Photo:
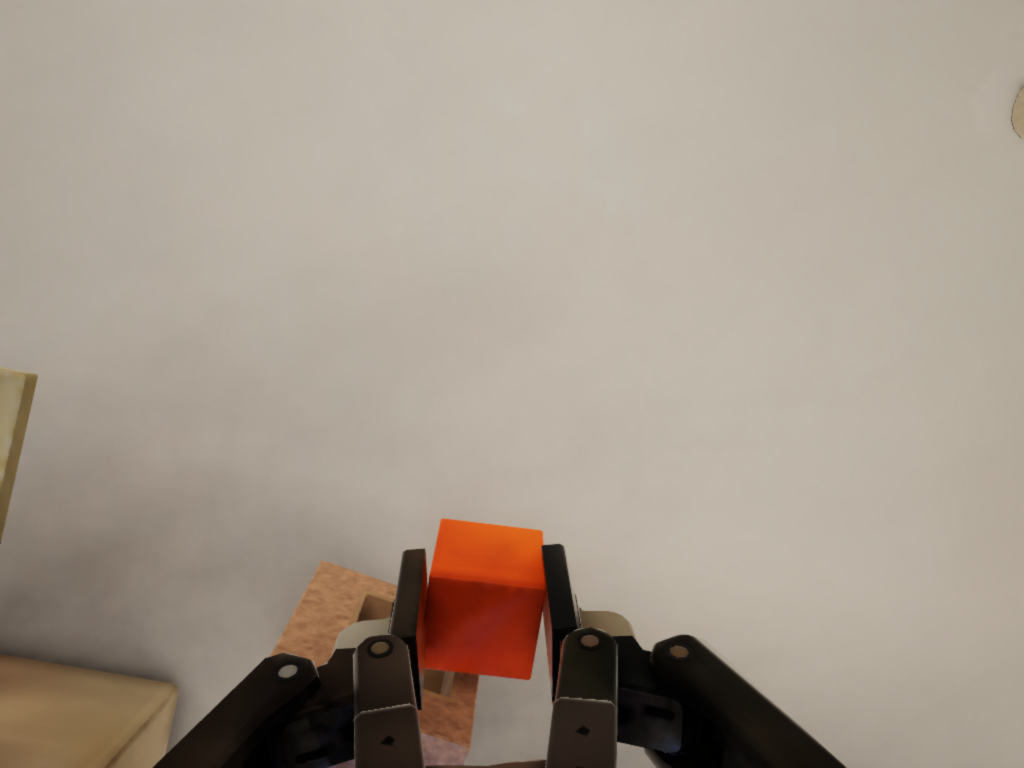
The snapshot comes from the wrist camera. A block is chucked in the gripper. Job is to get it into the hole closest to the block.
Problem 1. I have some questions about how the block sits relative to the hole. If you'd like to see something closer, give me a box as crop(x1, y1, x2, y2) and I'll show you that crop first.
crop(340, 388, 720, 768)
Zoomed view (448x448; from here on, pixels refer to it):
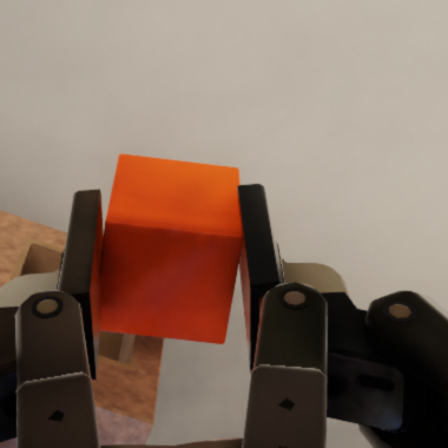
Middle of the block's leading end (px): (162, 296)
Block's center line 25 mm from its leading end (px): (175, 206)
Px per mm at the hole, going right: 4.0
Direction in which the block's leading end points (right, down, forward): [-0.13, 0.94, 0.32]
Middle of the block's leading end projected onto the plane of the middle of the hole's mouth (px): (142, 342)

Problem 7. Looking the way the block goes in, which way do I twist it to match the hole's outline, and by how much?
Clockwise, 2°

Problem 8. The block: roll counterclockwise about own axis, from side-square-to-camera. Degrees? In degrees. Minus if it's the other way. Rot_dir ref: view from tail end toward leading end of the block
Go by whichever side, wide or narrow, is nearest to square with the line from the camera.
2

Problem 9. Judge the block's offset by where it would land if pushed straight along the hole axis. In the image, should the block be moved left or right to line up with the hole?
Left

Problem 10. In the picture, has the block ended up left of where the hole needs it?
No

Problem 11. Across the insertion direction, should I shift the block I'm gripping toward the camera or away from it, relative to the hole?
I should shift it away from the camera.

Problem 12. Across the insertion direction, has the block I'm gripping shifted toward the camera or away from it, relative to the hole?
It has shifted toward the camera.

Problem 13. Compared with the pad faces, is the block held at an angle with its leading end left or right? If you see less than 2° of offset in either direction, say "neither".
Left

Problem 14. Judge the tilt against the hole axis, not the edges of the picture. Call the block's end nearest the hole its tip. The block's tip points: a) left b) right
b

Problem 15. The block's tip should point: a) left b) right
a
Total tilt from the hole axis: 12°
